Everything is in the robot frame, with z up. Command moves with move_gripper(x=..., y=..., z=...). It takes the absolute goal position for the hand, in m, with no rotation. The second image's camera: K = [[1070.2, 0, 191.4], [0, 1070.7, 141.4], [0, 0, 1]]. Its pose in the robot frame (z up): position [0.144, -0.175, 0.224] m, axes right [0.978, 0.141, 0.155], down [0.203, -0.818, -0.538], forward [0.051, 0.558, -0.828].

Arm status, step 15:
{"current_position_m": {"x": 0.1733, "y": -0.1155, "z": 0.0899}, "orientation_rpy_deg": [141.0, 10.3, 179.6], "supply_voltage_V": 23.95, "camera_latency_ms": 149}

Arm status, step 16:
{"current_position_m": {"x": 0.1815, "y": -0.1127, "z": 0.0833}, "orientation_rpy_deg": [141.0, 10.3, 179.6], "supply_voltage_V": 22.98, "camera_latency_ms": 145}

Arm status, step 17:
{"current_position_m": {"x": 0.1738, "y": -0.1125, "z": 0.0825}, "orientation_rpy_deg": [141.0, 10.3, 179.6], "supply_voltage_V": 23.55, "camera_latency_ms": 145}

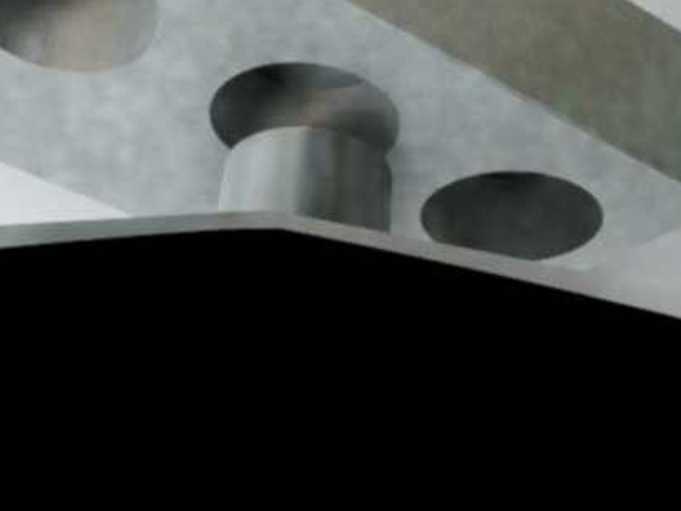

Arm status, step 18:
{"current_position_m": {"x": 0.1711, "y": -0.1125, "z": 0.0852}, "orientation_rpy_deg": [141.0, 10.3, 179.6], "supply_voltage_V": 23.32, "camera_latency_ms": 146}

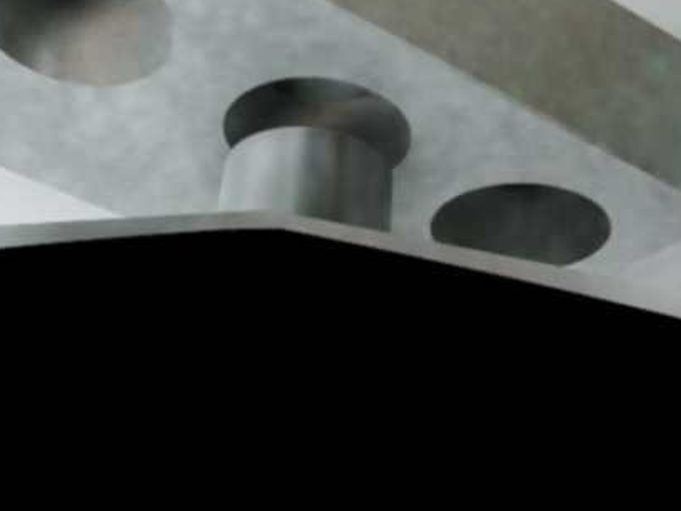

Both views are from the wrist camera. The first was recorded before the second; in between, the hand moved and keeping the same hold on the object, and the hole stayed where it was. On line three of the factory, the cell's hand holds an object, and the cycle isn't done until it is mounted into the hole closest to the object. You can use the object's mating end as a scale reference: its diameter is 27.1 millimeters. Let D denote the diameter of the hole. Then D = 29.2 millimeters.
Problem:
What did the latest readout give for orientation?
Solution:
[141.0, 10.3, 179.6]
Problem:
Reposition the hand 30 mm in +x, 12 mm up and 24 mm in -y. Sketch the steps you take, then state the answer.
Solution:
Now at {"x": 0.1711, "y": -0.1125, "z": 0.0852}
Move by {"x": 0.0300, "y": -0.0240, "z": 0.0120}
x: 0.1711 + 0.0300 = 0.2011
y: -0.1125 - 0.0240 = -0.1365
z: 0.0852 + 0.0120 = 0.0972
So: move_gripper(x=0.2011, y=-0.1365, z=0.0972)
